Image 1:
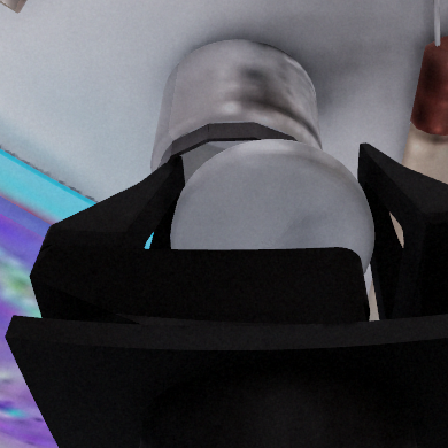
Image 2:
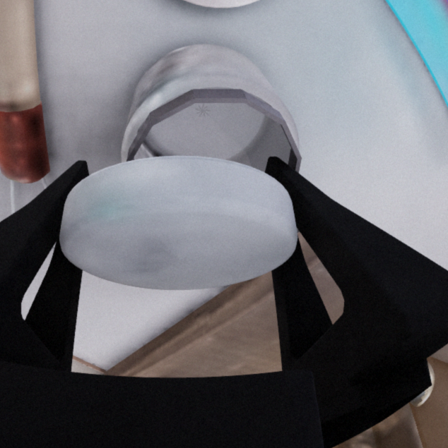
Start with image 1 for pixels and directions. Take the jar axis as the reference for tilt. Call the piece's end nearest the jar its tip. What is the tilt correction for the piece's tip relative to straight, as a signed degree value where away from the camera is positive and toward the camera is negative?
-22°
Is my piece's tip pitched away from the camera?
Yes.
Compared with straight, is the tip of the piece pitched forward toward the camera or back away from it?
The tip is pitched back away from the camera.
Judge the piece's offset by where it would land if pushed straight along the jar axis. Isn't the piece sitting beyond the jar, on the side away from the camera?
No
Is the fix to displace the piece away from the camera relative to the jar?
Yes
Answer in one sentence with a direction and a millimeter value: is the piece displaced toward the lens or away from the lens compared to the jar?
It is displaced 3 mm toward the lens.
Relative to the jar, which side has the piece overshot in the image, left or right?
Right
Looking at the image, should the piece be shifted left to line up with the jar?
Yes
